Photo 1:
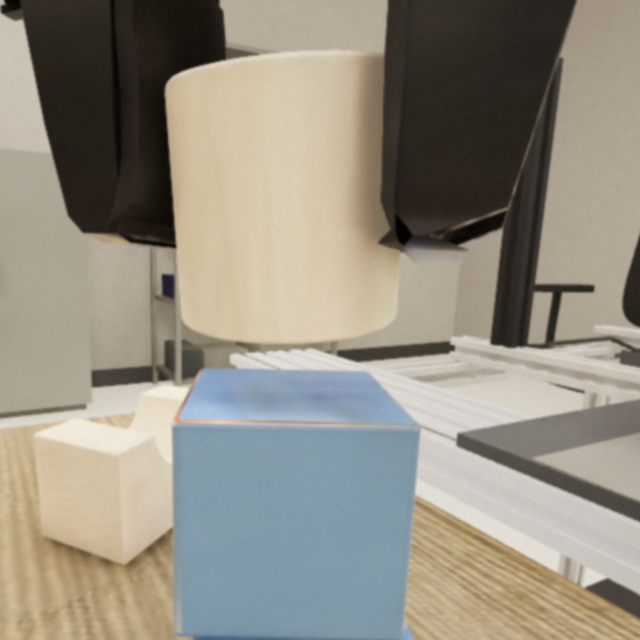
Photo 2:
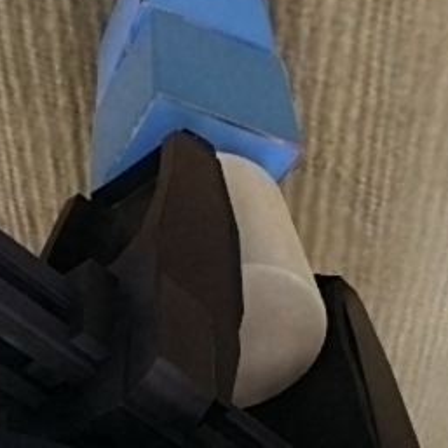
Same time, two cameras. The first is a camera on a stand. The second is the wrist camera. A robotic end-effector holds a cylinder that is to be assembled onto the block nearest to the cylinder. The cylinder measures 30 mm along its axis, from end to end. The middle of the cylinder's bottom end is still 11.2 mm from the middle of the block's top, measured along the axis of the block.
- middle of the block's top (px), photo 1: (288, 390)
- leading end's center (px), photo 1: (287, 313)
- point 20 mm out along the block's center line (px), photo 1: (293, 249)
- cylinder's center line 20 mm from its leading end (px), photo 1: (285, 162)
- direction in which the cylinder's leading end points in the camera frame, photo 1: [0.04, 0.95, 0.32]
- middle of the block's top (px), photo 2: (194, 180)
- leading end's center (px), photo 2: (201, 222)
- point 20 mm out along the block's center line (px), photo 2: (200, 257)
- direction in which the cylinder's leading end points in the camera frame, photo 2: [-0.20, -0.51, 0.84]
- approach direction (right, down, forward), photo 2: [-0.09, -0.59, 0.80]
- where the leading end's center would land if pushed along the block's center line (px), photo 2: (198, 180)
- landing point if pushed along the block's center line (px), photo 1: (284, 390)
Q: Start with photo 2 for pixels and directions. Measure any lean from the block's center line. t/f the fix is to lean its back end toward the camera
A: false
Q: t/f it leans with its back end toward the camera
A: true
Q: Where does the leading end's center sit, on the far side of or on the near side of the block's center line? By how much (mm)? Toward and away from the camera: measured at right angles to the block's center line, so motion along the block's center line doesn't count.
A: 0 mm
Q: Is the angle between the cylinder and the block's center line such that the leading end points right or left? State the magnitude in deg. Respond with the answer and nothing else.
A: left, 6 degrees
